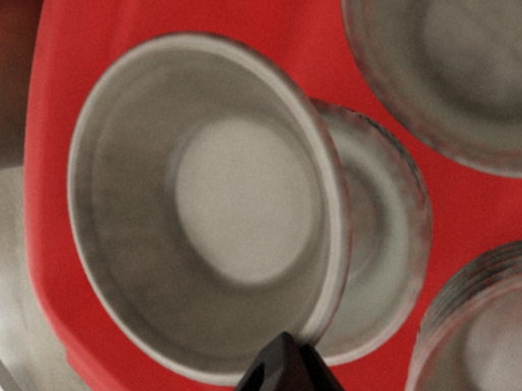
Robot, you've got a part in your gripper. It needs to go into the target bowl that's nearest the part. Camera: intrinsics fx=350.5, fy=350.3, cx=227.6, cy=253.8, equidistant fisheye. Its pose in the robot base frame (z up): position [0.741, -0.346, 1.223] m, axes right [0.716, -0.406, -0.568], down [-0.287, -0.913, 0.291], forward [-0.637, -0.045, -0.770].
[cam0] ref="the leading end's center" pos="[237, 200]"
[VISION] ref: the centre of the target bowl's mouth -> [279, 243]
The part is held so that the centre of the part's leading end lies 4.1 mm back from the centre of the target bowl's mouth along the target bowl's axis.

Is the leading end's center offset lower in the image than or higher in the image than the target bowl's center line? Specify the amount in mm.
higher, 28.5 mm
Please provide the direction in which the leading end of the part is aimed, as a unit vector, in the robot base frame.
[-0.01, -0.01, -1.00]
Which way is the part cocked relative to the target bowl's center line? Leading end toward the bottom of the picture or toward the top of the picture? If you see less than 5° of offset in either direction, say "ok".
ok
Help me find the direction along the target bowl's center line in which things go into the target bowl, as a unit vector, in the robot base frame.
[0.00, 0.00, -1.00]
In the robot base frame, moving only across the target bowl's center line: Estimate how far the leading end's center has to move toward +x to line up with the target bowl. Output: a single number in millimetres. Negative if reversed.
10.1
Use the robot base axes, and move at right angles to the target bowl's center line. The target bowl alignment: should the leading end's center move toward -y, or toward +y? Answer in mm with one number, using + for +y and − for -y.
-28.6
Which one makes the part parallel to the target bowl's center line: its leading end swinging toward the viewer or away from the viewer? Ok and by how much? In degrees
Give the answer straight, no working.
0°
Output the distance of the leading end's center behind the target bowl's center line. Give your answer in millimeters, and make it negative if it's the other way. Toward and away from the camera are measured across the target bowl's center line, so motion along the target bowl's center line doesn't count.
10.3
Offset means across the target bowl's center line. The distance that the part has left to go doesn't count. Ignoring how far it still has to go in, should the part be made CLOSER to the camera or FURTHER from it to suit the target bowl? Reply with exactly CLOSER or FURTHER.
CLOSER
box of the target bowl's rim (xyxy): [178, 105, 415, 359]
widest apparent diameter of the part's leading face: 169 px
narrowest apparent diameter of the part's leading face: 141 px
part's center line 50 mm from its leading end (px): [170, 220]
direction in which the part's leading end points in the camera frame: [0.57, -0.28, 0.78]
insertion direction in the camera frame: [0.57, -0.29, 0.77]
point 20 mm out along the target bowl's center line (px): [260, 254]
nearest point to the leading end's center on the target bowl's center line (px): [275, 245]
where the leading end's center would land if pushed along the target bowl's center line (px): [242, 199]
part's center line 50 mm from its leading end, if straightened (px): [170, 221]
